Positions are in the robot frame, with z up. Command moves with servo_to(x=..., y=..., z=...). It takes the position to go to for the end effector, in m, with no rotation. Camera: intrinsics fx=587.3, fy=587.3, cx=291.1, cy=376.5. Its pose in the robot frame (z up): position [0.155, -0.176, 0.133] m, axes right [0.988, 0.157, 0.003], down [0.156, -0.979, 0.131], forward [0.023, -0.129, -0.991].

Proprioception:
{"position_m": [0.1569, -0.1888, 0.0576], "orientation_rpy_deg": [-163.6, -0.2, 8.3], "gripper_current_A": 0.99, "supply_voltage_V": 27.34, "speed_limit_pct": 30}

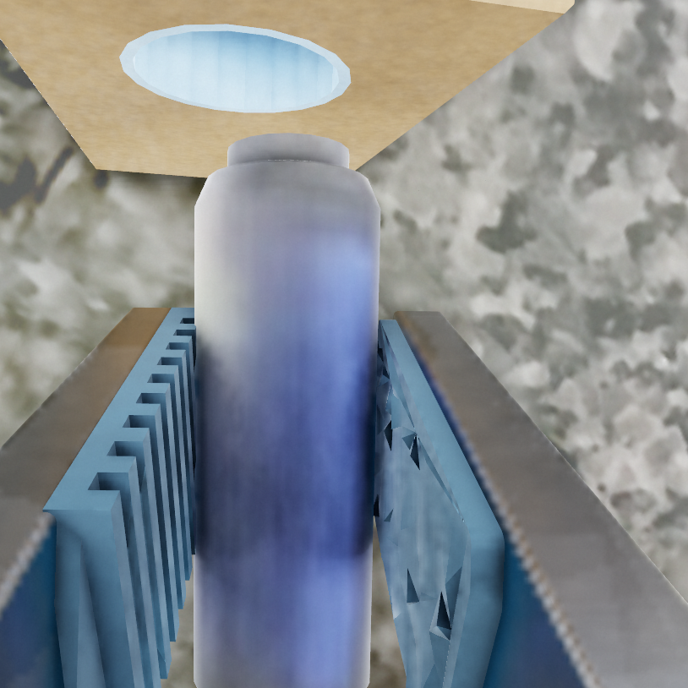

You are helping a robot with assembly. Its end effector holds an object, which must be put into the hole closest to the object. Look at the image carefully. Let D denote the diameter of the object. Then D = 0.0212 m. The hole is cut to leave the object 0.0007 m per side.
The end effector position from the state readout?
[0.1569, -0.1888, 0.0576]
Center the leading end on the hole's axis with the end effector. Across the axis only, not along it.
servo_to(x=0.1509, y=-0.1895, z=0.0579)
